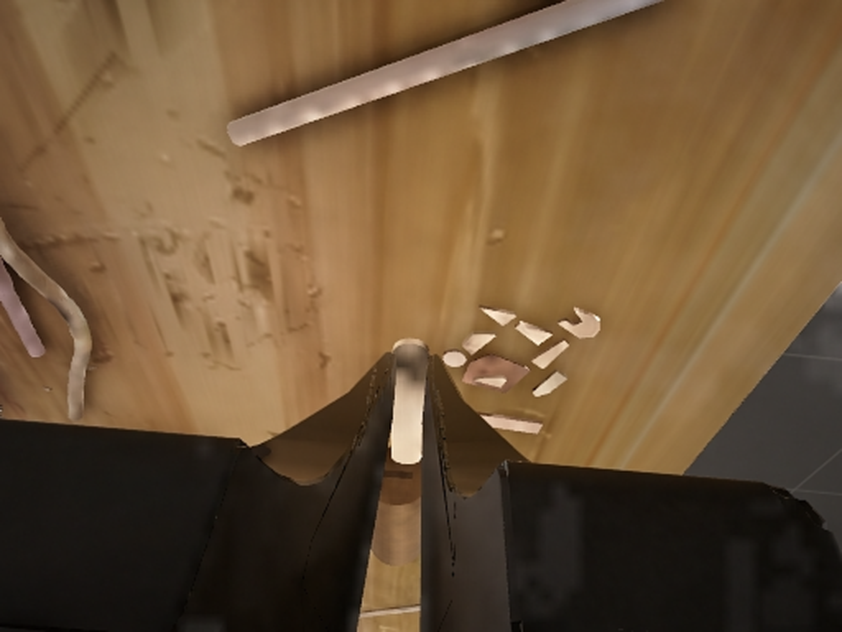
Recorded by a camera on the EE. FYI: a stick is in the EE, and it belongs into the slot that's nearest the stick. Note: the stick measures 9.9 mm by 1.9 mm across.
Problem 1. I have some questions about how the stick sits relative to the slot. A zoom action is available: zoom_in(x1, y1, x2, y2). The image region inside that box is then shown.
zoom_in(310, 380, 480, 550)
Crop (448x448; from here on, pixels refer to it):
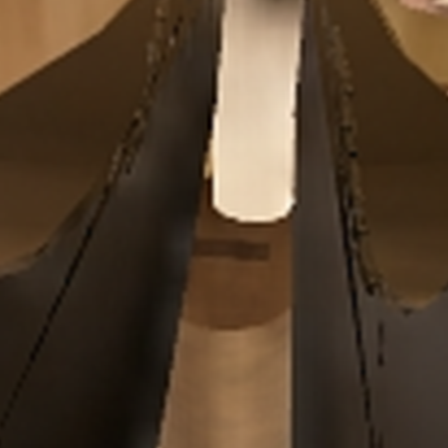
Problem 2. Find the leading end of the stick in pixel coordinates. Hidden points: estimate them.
[251, 215]
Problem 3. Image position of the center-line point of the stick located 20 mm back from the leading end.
[256, 126]
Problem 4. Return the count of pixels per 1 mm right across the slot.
7.5
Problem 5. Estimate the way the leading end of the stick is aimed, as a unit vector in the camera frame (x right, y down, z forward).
[-0.05, 0.70, 0.71]
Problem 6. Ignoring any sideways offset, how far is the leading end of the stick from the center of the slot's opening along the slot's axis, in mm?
13 mm
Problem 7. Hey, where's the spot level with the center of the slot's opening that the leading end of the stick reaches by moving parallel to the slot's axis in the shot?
[249, 264]
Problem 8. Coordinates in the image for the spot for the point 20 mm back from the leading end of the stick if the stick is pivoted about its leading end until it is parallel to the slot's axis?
[254, 127]
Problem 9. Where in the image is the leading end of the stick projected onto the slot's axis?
[230, 199]
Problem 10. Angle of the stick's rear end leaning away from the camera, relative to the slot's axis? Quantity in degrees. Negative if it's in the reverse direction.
0.3
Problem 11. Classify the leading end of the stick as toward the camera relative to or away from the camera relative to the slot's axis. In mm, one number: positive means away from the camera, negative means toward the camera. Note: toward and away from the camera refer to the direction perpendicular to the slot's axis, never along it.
-2
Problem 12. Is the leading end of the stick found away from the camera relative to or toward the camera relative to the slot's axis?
Toward
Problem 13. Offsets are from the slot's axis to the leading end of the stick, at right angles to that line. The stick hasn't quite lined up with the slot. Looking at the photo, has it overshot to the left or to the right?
It has overshot to the right.
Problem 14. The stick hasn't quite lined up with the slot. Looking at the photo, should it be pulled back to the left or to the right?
It should be pulled back to the left.
